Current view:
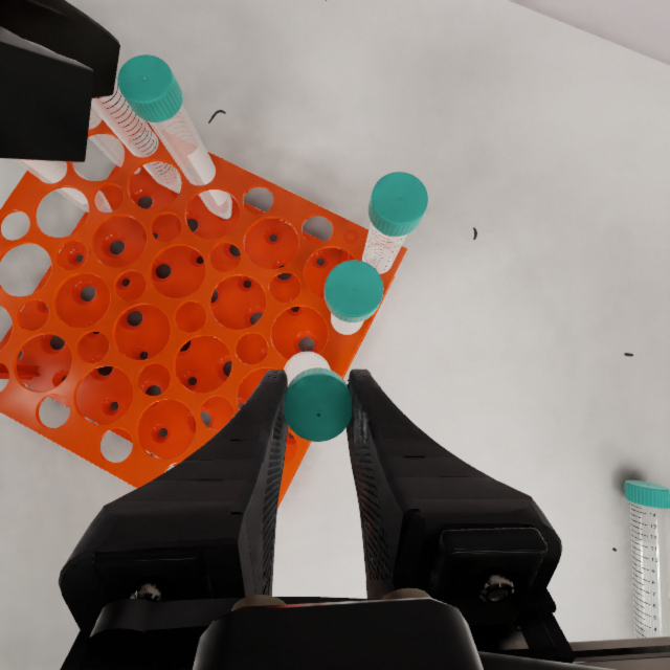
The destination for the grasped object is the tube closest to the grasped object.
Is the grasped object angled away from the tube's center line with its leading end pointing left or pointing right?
left
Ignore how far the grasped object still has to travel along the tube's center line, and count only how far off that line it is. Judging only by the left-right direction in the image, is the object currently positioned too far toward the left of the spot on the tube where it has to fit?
No
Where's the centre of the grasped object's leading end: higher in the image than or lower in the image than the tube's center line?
lower
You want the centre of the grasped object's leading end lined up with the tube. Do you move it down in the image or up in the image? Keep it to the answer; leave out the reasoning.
up
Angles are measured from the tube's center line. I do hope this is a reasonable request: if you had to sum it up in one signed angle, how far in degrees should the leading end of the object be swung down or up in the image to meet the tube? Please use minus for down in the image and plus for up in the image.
-11.5°
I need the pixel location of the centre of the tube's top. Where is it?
(306, 375)
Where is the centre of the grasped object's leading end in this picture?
(317, 400)
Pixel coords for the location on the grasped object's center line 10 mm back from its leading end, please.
(318, 407)
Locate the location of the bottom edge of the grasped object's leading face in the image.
(317, 432)
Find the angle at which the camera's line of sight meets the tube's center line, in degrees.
4.4°
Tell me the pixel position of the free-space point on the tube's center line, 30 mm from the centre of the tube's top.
(298, 372)
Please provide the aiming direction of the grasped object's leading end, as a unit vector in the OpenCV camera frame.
[-0.07, -0.06, 1.00]
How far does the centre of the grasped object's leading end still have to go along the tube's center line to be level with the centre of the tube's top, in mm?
Can't tell exactly when looking along the axis: roughly 0 to 11 mm. A look from the side would help.
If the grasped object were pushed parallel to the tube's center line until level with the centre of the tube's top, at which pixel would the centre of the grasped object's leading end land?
(318, 399)
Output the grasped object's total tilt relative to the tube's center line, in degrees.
12.0°
